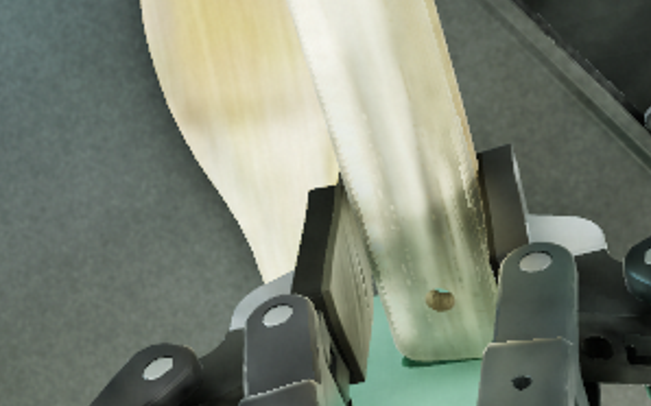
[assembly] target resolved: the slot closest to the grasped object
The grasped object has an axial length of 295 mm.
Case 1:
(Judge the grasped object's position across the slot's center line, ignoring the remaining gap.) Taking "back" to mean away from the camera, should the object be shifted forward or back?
back
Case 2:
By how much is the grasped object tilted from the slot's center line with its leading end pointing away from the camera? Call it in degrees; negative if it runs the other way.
14
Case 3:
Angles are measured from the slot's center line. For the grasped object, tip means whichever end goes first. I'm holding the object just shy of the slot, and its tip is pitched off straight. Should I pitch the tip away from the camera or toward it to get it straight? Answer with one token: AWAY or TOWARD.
TOWARD
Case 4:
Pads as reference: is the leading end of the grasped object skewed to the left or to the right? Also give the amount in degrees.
1° left
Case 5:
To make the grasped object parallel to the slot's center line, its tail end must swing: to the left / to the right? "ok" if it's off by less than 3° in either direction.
ok
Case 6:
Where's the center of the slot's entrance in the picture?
(460, 352)
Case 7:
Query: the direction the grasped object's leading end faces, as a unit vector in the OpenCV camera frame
[0.24, 0.76, 0.61]
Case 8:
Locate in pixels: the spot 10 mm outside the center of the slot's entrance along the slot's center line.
(448, 315)
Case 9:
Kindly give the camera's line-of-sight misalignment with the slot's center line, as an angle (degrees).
57
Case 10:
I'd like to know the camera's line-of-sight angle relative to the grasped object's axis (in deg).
43
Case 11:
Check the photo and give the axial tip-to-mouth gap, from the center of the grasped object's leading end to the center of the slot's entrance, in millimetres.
2
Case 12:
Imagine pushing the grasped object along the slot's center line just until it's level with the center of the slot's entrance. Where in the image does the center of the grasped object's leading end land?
(460, 356)
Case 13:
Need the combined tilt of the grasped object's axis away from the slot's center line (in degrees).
14
